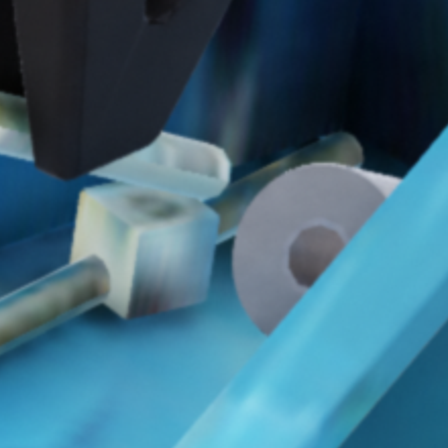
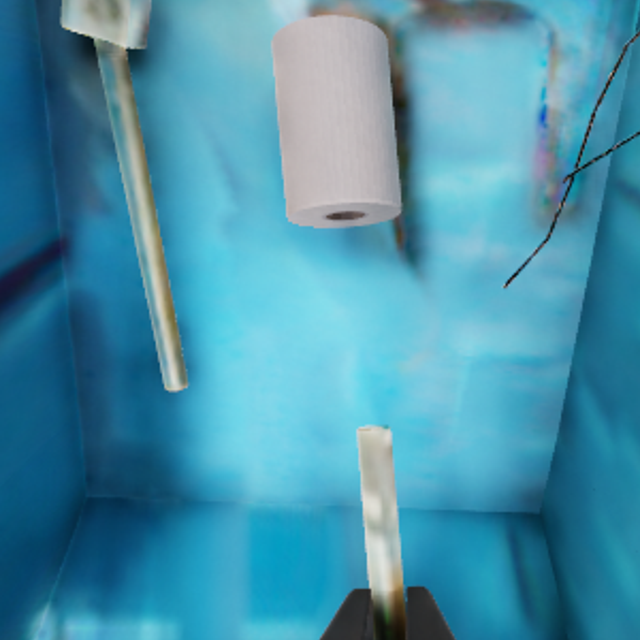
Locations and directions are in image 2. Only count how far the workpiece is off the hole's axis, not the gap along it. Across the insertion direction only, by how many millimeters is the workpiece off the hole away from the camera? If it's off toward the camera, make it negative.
-6.2 mm

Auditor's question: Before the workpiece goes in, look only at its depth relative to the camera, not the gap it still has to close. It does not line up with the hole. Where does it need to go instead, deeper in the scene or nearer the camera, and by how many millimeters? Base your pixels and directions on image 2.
Deeper in the scene, 6.2 mm

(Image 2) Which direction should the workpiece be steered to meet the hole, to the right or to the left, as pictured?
It should be steered to the left.

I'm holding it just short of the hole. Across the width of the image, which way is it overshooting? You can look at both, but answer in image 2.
To the right.

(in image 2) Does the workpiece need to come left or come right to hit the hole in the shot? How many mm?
Left, 1.5 mm
